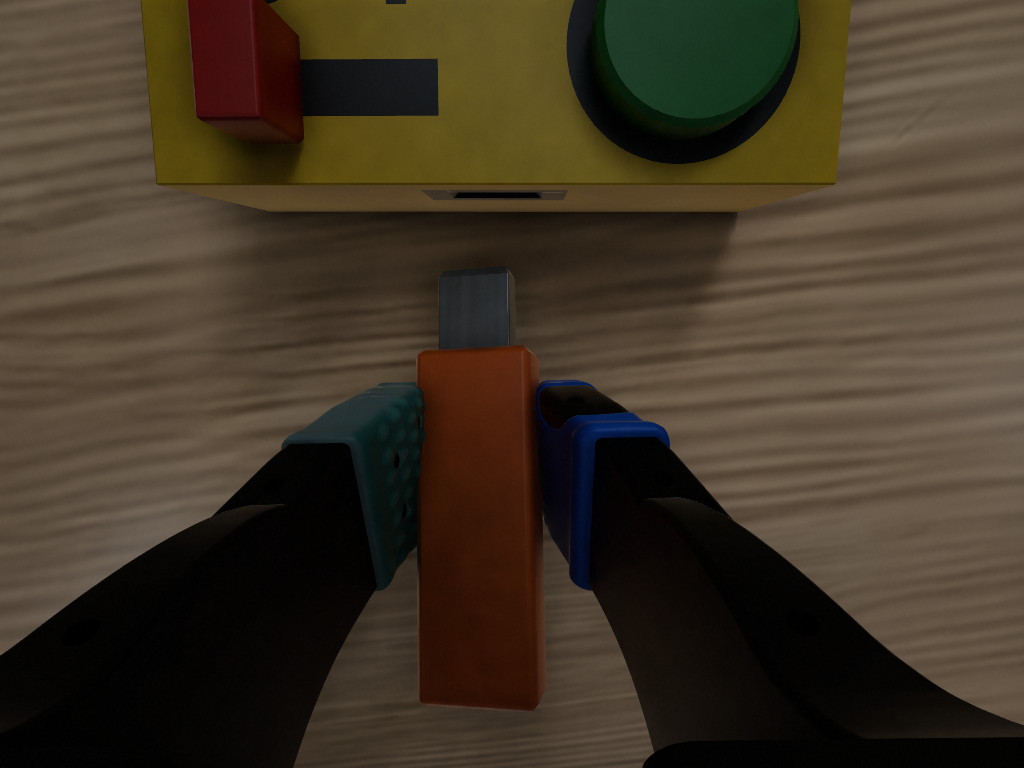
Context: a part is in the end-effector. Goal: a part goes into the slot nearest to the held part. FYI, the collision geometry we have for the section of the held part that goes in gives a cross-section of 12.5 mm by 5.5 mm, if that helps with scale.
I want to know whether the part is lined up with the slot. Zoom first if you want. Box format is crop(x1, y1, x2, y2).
crop(280, 80, 780, 580)
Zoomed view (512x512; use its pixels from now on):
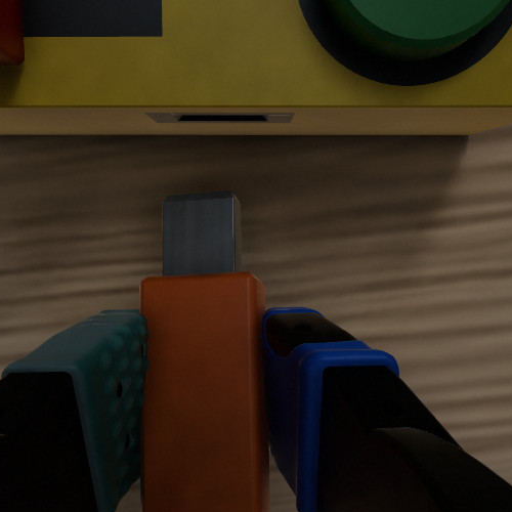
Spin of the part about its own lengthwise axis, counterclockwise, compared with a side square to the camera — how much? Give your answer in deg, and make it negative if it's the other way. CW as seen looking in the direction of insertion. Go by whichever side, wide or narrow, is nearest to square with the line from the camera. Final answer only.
15
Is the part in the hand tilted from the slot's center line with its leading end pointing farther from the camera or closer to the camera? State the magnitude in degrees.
15° farther
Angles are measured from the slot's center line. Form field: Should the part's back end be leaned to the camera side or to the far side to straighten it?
The back end should be leaned 15° to the far side.
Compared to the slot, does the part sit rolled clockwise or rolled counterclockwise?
counterclockwise
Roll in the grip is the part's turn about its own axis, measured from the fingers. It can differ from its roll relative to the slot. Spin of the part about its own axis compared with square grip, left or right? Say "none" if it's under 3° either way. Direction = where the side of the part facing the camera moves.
left
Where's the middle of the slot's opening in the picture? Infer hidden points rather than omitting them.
[221, 118]
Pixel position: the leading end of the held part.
[201, 195]
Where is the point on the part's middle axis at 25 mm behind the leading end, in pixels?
[203, 342]
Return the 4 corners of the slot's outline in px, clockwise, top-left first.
[175, 115], [265, 115], [264, 120], [180, 120]
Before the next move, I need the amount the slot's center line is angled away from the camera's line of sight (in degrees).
84
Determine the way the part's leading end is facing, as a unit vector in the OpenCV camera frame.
[-0.02, -1.00, 0.10]
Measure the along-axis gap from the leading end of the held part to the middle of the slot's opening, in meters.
0.013
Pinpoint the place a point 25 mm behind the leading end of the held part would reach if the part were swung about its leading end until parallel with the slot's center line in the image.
[202, 339]
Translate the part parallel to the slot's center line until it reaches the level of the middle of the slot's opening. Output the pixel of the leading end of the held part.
[200, 116]
